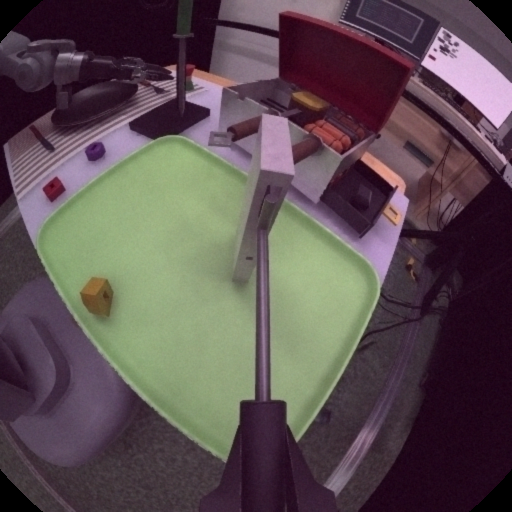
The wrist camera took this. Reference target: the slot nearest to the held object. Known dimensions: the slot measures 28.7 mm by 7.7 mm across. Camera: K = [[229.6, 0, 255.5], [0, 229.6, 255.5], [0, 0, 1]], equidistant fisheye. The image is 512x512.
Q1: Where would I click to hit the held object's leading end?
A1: (265, 212)

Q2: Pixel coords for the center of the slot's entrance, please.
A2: (268, 204)

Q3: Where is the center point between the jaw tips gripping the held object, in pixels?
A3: (262, 424)

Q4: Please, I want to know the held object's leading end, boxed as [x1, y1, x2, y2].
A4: [256, 193, 276, 228]

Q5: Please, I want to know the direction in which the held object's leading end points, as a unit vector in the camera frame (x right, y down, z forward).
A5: [0.01, -0.85, 0.53]

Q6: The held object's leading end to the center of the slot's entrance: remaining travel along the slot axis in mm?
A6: 5.8 mm

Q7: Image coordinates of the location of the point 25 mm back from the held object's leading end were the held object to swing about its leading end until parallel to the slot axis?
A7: (265, 254)

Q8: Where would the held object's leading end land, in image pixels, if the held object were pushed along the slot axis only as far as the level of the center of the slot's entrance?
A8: (266, 203)

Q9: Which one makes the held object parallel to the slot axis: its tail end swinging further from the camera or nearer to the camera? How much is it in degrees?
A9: Further, 5°

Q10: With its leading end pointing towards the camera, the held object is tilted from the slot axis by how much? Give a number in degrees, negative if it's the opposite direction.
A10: -5

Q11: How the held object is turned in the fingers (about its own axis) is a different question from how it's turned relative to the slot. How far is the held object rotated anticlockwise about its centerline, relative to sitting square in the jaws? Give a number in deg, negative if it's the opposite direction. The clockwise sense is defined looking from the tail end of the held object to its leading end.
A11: -6

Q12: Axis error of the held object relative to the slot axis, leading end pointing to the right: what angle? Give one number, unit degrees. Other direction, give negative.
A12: -2

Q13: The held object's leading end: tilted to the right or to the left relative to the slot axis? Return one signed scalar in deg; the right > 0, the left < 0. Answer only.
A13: -2

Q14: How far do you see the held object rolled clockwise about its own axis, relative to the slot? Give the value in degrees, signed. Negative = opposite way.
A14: -1

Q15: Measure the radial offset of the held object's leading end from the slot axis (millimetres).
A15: 1.5 mm
